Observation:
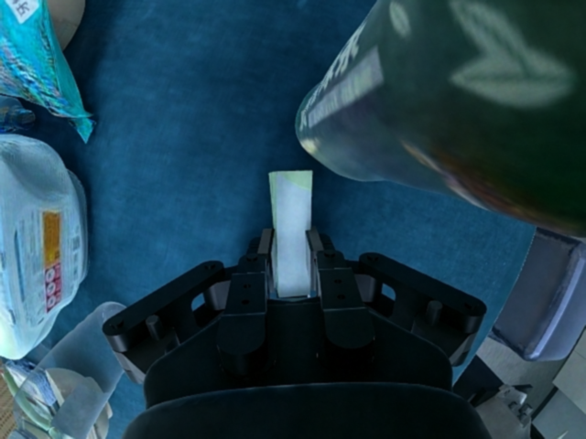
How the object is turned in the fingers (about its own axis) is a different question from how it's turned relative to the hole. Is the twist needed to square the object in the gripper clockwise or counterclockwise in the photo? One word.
clockwise

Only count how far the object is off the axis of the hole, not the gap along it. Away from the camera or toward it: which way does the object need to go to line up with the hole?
away

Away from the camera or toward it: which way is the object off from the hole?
toward

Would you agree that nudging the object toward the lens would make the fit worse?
Yes
